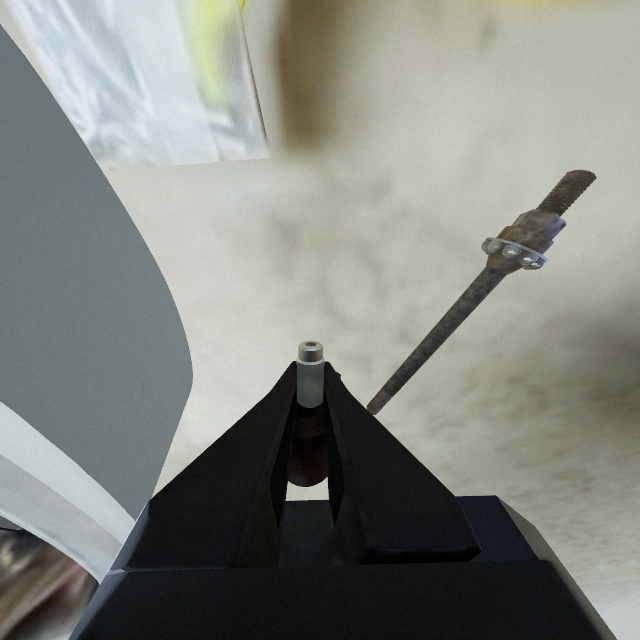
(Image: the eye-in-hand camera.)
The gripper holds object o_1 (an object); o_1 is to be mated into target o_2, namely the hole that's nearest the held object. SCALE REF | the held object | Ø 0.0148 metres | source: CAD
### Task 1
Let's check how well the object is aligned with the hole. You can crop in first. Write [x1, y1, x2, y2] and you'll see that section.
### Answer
[230, 320, 360, 450]
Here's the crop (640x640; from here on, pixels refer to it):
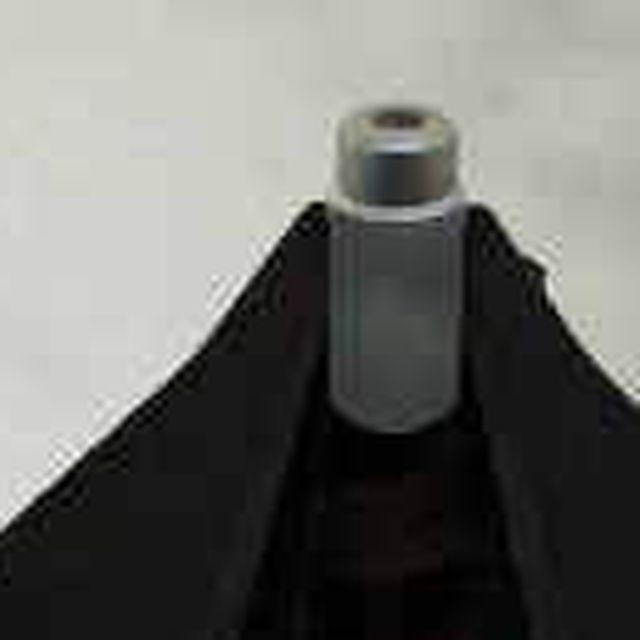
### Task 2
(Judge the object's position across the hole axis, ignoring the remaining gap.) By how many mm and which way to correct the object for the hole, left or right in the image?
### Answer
2 mm left
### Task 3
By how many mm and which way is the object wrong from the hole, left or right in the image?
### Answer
2 mm right
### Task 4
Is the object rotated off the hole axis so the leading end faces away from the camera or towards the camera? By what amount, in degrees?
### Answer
13 degrees towards
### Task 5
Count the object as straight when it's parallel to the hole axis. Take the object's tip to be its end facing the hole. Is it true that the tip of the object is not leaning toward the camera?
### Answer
No
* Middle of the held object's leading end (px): (394, 401)
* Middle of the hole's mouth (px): (379, 413)
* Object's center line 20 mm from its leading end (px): (395, 240)
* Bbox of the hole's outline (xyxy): [305, 356, 452, 478]
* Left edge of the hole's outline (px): (304, 414)
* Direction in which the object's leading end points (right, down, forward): [-0.02, 0.97, 0.23]
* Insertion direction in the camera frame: [-0.03, 0.90, 0.44]
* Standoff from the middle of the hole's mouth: 2 mm
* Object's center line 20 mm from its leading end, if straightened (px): (396, 265)
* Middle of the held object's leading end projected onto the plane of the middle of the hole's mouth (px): (394, 416)
